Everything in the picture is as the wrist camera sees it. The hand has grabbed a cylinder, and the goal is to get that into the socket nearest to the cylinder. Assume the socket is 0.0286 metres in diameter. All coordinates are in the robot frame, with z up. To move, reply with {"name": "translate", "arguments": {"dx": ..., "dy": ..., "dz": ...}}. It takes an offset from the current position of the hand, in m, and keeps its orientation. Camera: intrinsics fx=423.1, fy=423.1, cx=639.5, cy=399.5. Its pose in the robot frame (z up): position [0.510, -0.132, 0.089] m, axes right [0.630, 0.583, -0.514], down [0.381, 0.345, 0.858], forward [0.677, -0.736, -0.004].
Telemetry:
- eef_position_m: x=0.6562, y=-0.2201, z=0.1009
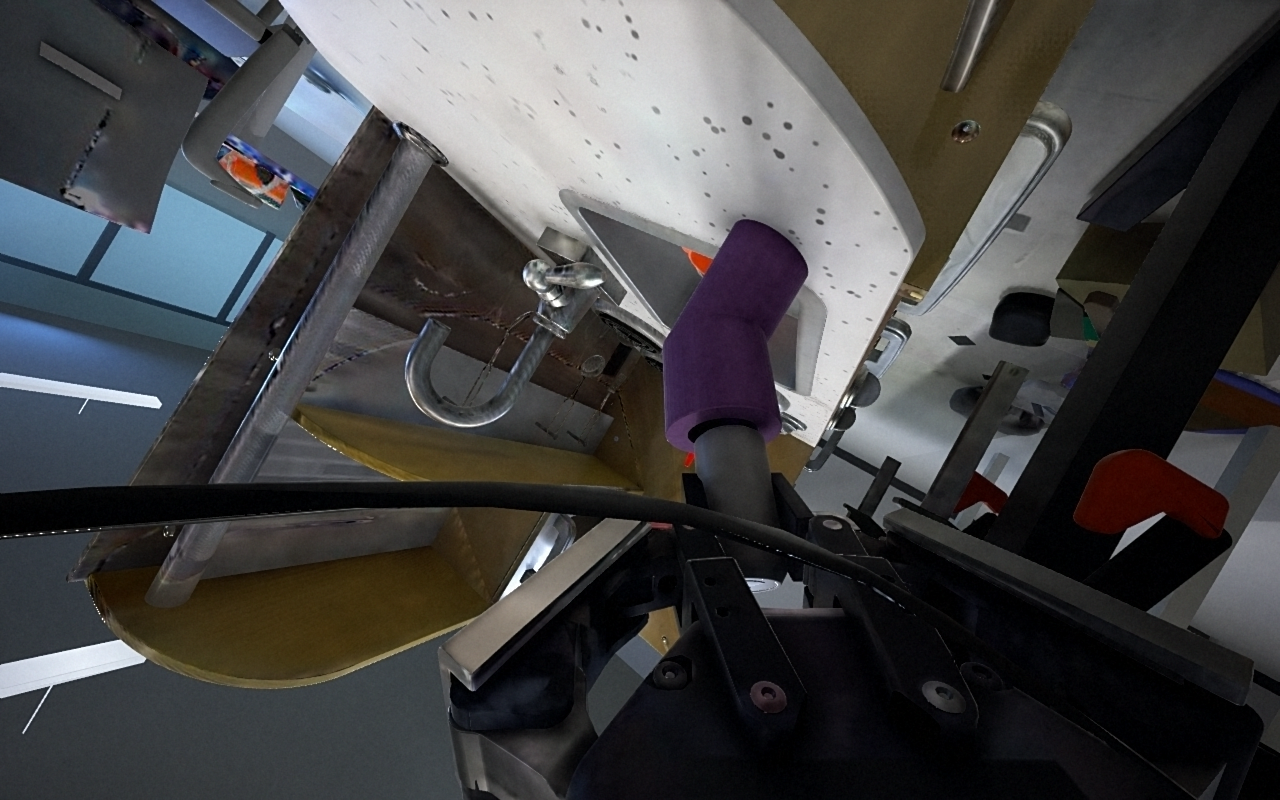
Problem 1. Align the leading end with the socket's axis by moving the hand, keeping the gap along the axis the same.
{"name": "translate", "arguments": {"dx": 0.0008, "dy": -0.0019, "dz": 0.0017}}
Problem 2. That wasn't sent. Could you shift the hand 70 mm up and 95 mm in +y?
{"name": "translate", "arguments": {"dx": 0.0000, "dy": 0.0950, "dz": 0.0700}}
